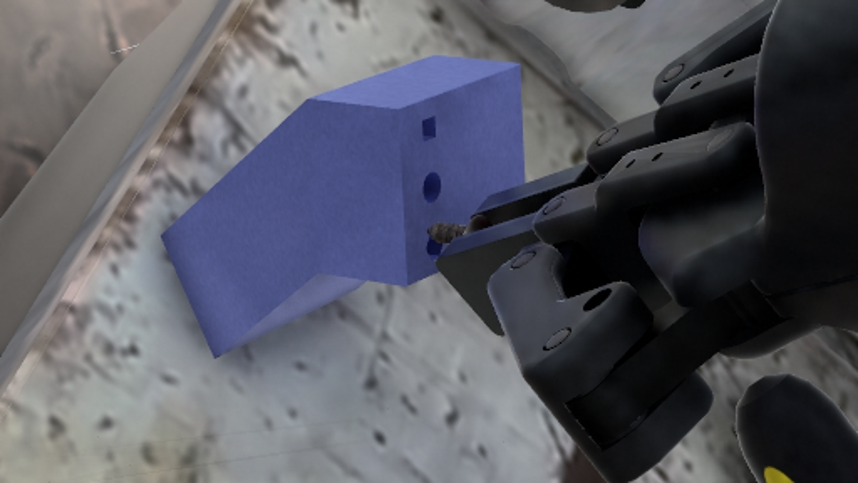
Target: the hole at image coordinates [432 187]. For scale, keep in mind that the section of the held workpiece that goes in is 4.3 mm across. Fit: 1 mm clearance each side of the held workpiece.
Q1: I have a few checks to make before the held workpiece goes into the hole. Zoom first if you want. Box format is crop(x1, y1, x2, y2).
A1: crop(340, 150, 510, 320)
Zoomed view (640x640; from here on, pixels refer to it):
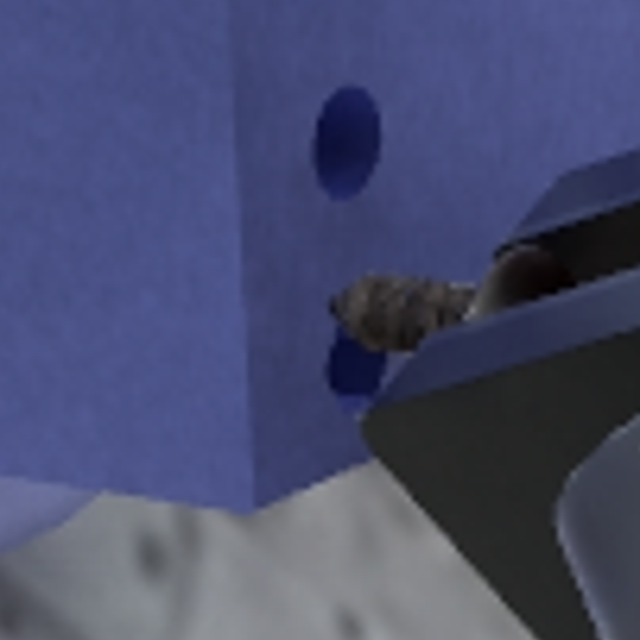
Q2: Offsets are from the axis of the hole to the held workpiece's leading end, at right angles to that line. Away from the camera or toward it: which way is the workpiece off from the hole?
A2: toward
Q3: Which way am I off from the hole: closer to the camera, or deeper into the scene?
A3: Closer to the camera.
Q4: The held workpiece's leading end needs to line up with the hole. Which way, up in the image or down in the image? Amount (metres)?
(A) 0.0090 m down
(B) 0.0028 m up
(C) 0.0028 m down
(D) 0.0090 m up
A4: D
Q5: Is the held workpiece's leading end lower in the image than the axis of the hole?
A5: yes
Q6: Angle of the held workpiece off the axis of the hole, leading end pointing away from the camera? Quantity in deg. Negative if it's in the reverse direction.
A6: 9.3
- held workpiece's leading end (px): (334,305)
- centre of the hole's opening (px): (347,142)
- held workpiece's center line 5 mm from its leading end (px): (400,314)
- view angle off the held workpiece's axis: 46.1 degrees
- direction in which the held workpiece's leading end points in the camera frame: [-0.71, -0.10, 0.69]
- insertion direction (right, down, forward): [-0.81, -0.12, 0.57]
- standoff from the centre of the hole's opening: 0.0031 m
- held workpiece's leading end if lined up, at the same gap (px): (393,148)
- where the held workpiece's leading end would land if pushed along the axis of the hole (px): (288,298)
